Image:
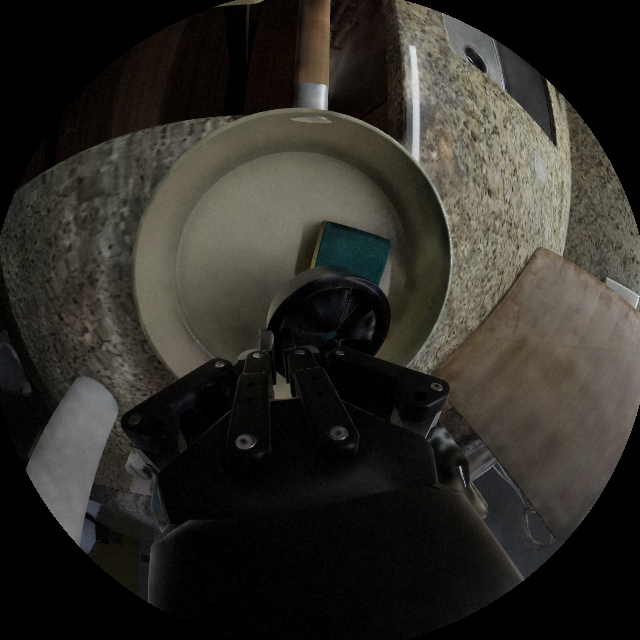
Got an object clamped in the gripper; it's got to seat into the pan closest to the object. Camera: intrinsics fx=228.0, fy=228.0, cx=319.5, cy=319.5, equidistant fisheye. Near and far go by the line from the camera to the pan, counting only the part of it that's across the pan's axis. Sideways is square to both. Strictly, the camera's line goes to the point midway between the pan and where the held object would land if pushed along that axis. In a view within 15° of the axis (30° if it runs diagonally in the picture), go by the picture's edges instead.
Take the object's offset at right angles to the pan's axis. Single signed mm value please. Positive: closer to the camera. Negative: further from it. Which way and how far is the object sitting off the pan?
-17.7
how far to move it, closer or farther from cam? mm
closer, 17.7 mm
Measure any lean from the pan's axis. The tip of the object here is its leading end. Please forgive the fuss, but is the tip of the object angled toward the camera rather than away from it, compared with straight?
Yes
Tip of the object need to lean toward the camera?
No
